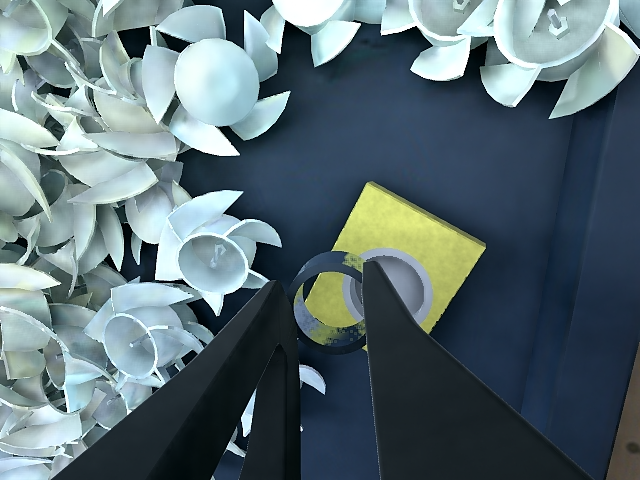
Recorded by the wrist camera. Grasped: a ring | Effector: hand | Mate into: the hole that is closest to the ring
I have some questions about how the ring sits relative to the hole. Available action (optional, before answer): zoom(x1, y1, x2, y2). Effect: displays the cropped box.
zoom(220, 160, 480, 420)
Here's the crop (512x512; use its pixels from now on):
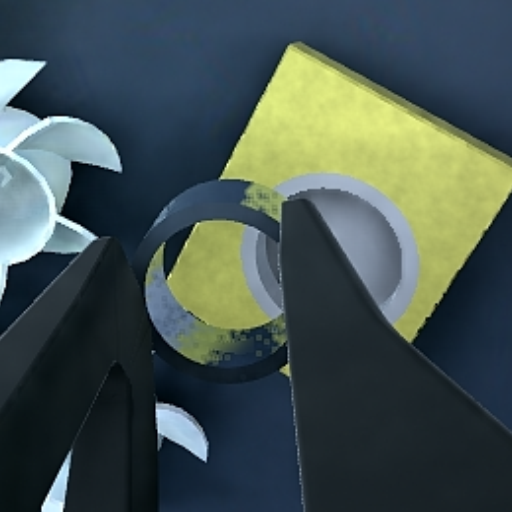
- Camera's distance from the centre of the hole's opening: 14.7 cm
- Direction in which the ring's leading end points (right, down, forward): [0.15, -0.22, 0.96]
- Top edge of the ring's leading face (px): (232, 178)
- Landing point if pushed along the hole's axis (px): (290, 205)
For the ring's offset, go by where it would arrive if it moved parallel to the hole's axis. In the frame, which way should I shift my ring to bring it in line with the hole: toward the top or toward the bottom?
bottom
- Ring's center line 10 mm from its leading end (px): (223, 291)
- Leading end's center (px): (232, 263)
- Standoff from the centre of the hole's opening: 33.3 mm
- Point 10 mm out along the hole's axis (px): (314, 278)
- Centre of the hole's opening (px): (326, 260)
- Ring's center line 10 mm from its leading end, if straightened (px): (208, 287)
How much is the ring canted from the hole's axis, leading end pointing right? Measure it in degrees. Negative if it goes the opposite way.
-11
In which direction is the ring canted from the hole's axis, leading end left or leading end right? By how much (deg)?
11° left
